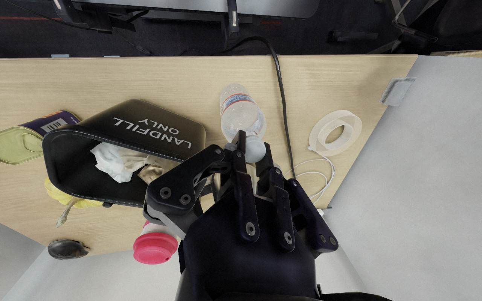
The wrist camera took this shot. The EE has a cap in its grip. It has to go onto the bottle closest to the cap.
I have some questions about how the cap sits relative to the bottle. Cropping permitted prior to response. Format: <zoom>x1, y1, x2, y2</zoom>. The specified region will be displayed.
<zoom>190, 100, 290, 200</zoom>
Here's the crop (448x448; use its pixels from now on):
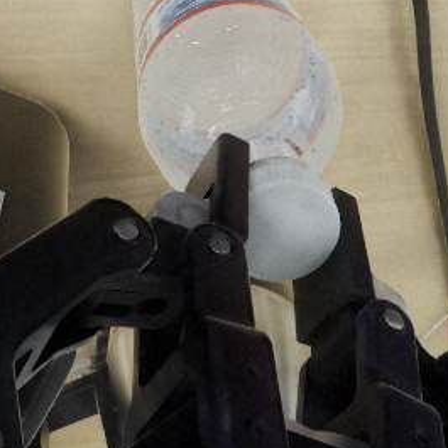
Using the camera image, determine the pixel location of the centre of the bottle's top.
(267, 191)
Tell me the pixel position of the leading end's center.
(274, 210)
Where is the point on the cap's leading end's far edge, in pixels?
(290, 256)
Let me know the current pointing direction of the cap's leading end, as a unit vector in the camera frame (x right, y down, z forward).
[-0.09, -0.47, 0.88]
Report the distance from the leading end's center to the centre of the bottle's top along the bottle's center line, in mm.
10.9 mm
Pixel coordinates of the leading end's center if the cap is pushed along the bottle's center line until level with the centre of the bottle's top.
(266, 186)
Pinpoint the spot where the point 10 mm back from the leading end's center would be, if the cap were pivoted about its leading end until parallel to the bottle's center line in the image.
(283, 234)
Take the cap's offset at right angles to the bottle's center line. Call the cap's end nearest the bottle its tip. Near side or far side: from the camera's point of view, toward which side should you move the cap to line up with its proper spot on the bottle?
Far side
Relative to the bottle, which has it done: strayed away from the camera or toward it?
toward
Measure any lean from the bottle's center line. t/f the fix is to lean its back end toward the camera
false
